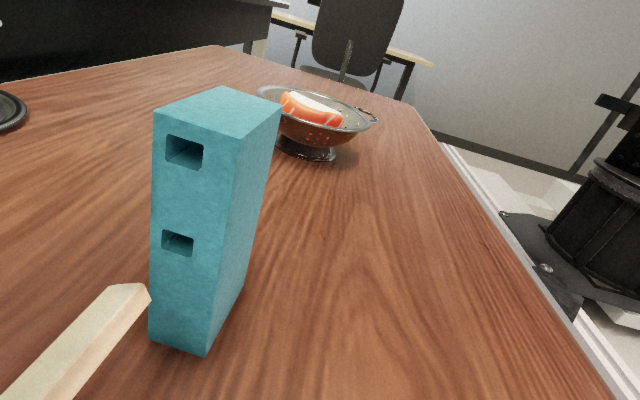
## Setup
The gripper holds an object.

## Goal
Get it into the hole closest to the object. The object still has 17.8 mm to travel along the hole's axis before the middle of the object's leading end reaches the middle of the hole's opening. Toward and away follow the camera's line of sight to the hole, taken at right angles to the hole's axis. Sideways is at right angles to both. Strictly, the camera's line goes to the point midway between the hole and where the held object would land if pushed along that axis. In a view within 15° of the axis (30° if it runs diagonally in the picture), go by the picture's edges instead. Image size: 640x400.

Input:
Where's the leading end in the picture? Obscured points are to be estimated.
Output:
(133, 290)
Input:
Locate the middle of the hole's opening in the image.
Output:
(177, 243)
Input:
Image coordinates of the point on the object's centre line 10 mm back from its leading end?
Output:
(99, 328)
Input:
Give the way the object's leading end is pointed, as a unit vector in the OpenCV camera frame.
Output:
[0.16, -0.49, 0.86]
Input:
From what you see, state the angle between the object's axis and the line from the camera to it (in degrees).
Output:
58
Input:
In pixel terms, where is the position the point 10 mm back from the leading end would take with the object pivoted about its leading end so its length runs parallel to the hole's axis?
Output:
(99, 327)
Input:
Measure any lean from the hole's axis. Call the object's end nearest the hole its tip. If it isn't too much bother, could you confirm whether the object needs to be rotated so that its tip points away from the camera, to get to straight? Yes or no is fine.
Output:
Yes
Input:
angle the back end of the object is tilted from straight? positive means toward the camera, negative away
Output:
-2°
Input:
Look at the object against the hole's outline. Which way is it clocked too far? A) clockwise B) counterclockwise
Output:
B
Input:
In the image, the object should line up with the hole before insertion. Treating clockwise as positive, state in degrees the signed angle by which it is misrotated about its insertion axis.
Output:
-21°
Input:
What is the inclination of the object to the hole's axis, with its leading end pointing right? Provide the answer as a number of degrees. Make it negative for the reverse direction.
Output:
-1
